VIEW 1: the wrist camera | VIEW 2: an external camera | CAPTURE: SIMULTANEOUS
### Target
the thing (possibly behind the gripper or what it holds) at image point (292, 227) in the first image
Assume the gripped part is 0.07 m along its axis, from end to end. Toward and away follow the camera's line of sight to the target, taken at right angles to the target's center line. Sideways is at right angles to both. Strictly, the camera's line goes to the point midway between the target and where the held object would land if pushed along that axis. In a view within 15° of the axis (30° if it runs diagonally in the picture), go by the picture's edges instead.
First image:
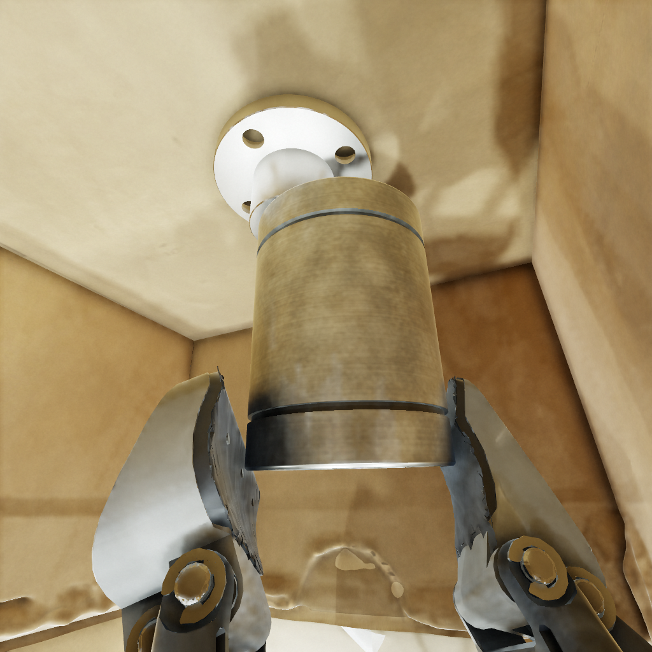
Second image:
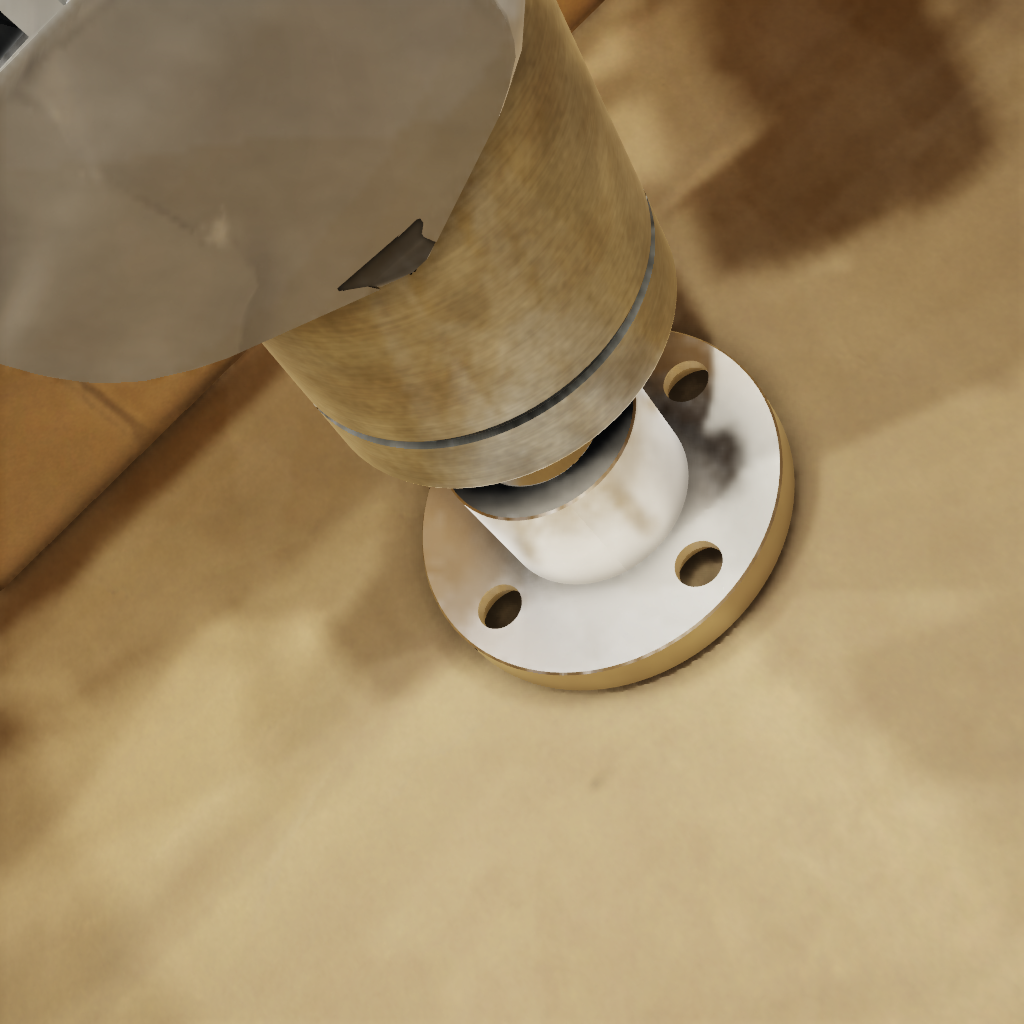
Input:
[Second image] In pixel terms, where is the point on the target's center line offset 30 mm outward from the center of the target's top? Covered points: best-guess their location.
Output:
[430, 299]
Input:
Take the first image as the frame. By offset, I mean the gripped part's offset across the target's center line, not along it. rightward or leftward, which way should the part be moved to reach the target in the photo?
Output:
leftward
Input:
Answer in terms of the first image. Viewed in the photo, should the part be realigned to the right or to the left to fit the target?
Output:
Left
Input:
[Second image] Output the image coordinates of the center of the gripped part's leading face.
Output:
[495, 325]
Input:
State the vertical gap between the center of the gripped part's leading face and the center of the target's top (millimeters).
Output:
3.9 mm
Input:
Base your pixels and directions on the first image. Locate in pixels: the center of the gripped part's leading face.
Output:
[339, 234]
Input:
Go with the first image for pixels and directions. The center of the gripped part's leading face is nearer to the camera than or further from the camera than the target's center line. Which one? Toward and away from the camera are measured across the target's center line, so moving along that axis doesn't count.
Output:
nearer
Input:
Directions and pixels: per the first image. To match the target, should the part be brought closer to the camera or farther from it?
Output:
Farther
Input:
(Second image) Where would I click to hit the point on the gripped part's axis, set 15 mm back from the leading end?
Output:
[453, 259]
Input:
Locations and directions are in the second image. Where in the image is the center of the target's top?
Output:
[535, 423]
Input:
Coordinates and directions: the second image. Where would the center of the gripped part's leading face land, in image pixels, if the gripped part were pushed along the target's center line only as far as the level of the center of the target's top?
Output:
[507, 340]
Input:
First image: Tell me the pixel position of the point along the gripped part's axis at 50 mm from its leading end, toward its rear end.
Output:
[345, 388]
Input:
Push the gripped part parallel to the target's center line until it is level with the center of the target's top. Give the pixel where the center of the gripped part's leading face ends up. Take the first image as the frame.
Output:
[338, 225]
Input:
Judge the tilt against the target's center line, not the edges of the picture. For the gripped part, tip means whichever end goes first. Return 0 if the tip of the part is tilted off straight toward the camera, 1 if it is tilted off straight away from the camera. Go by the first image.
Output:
0
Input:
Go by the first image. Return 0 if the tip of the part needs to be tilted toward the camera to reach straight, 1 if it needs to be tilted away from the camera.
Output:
1
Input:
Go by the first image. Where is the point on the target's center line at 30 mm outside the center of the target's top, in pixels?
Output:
[290, 307]
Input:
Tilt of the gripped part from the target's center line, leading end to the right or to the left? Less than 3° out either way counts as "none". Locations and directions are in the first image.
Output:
none
